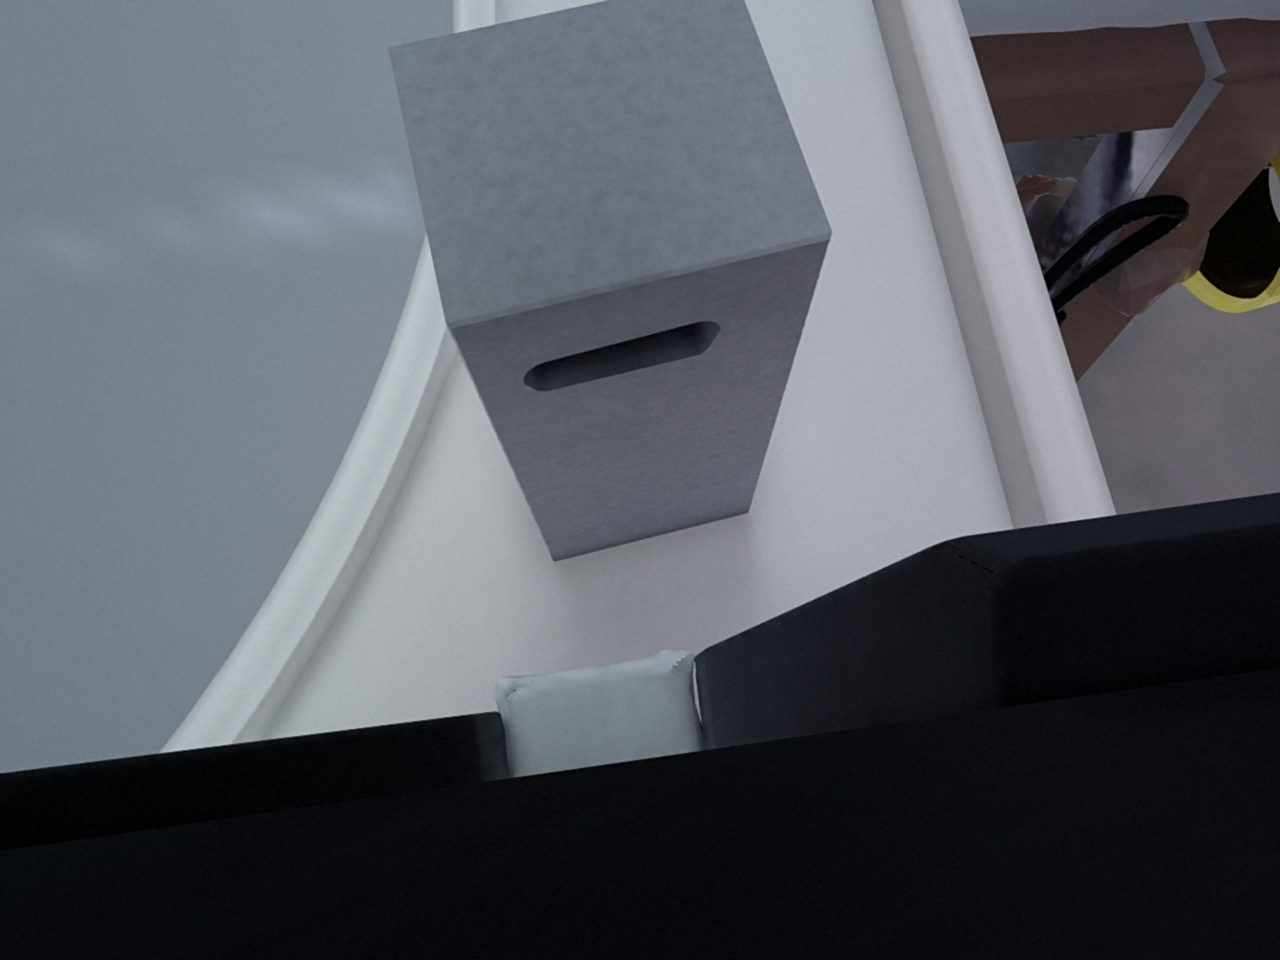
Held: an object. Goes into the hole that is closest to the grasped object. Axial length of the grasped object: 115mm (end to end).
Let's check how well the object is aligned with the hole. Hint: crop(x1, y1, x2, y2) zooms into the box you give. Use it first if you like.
crop(170, 170, 830, 830)
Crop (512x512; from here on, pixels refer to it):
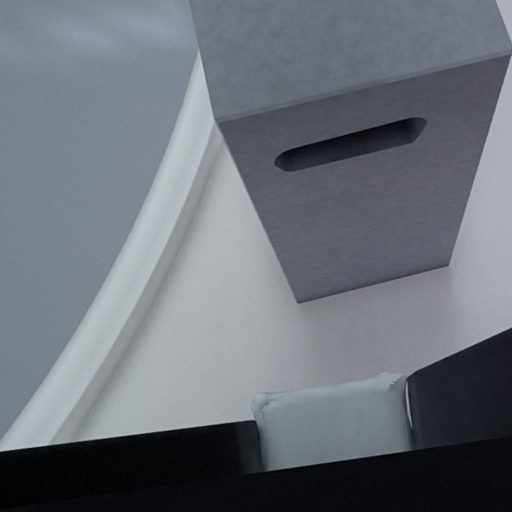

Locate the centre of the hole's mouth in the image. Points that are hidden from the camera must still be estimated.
(350, 145)

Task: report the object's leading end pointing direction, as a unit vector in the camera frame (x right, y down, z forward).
[-0.14, -0.96, 0.23]

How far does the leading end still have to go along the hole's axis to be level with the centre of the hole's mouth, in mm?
33.7 mm

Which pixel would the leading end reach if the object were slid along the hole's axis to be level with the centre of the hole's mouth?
(278, 170)

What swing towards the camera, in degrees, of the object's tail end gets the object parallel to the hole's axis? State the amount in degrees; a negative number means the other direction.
+6

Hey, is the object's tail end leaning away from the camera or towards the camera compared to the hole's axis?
away

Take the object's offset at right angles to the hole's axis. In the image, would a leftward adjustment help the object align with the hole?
No

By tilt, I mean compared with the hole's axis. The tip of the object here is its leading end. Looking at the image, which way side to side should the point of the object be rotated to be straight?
Left

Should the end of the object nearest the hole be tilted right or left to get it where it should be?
left

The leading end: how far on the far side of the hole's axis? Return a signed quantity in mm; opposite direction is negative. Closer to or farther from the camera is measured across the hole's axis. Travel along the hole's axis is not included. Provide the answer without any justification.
+2.4
